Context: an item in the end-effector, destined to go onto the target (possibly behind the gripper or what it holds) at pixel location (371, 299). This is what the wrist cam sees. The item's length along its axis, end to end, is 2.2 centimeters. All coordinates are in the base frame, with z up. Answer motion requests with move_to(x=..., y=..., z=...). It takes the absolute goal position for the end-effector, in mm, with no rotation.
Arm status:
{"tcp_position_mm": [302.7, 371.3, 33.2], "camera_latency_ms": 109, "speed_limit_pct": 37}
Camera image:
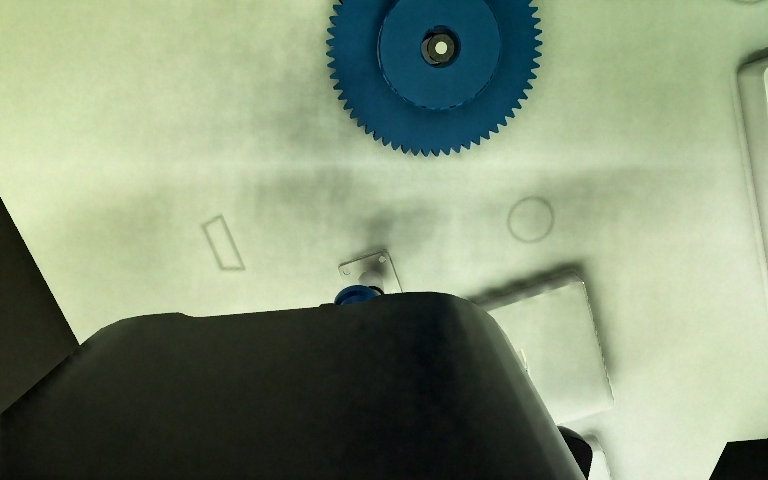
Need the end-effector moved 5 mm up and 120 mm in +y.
move_to(x=302.7, y=491.3, z=38.2)
